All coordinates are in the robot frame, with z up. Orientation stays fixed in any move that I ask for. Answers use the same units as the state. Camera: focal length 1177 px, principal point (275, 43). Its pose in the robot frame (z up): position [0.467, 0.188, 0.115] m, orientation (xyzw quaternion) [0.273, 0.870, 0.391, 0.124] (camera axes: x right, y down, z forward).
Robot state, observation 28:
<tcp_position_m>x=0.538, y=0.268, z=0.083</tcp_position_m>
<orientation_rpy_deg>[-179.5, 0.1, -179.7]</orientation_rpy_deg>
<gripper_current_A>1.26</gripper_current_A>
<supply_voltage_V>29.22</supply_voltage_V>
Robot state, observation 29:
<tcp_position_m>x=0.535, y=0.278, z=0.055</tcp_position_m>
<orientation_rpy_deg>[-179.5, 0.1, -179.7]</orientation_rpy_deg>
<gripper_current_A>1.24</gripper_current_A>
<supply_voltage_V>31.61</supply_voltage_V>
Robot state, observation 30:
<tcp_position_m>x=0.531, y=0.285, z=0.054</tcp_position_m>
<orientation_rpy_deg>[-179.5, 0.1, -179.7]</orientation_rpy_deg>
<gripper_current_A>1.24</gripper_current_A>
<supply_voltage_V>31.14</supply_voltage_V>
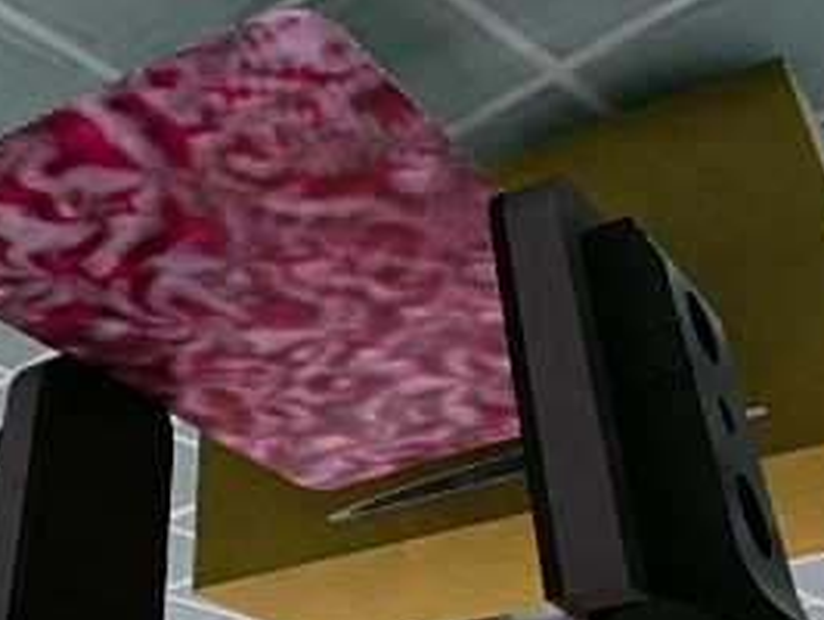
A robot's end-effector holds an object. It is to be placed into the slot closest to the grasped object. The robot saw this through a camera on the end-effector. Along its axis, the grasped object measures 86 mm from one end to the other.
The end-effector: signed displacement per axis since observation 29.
x=-0.004, y=0.007, z=-0.001

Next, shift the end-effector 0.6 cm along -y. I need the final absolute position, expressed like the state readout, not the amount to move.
x=0.531, y=0.279, z=0.054

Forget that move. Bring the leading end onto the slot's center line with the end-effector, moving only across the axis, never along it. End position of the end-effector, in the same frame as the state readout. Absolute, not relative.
x=0.531, y=0.285, z=0.053

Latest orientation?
[-179.5, 0.1, -179.7]
